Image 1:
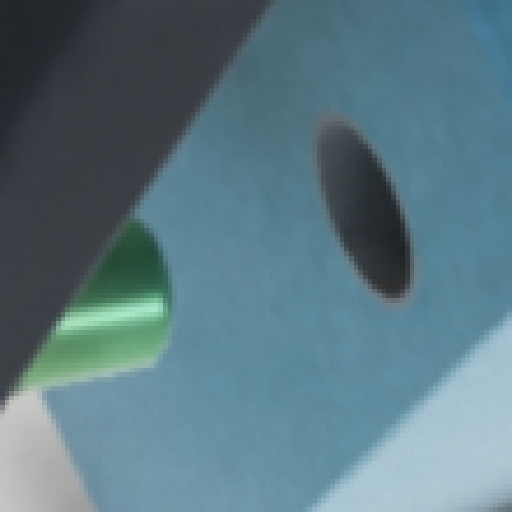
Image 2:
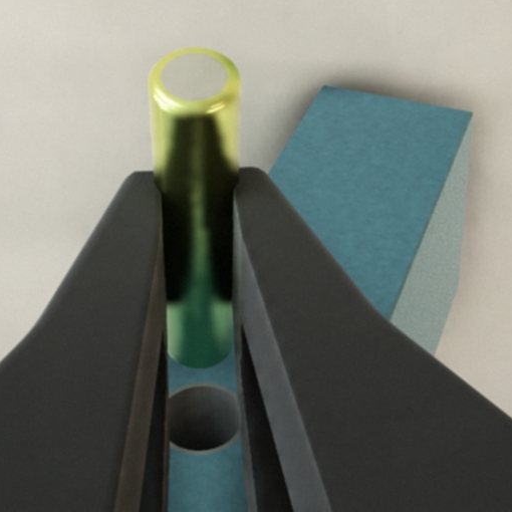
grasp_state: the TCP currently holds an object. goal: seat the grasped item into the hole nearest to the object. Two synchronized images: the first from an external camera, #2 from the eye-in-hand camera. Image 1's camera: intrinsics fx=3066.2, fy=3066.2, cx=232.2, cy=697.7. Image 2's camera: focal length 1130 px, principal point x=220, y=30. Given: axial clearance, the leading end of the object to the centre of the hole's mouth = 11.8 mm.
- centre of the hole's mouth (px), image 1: x=363, y=210
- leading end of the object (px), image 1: x=152, y=284
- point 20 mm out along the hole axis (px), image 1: x=6, y=357
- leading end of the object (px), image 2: x=199, y=342
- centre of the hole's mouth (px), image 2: x=200, y=417
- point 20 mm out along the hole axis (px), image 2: x=192, y=282
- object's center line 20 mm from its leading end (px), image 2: x=197, y=231
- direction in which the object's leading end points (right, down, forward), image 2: [0.00, 0.73, 0.69]
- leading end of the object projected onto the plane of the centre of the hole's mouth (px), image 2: x=204, y=420
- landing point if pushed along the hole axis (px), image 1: x=360, y=199

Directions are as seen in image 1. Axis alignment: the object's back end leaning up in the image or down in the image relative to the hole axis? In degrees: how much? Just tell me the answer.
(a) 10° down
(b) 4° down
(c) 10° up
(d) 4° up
c

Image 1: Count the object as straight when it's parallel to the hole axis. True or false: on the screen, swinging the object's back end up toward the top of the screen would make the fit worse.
True

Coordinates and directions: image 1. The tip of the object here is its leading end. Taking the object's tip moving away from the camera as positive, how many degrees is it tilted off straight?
11°

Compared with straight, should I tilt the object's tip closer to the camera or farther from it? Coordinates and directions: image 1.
Closer to the camera.

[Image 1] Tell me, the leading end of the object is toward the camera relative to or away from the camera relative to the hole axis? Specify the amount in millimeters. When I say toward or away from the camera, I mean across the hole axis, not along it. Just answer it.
0 mm

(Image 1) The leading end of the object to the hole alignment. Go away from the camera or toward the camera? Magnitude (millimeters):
0 mm

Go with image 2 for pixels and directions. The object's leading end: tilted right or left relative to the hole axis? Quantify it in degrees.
left, 1°

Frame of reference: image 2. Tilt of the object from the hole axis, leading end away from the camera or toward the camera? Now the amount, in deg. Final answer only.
away, 15°

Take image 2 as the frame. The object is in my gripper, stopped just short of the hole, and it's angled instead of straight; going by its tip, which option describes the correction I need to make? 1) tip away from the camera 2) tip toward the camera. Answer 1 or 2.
2
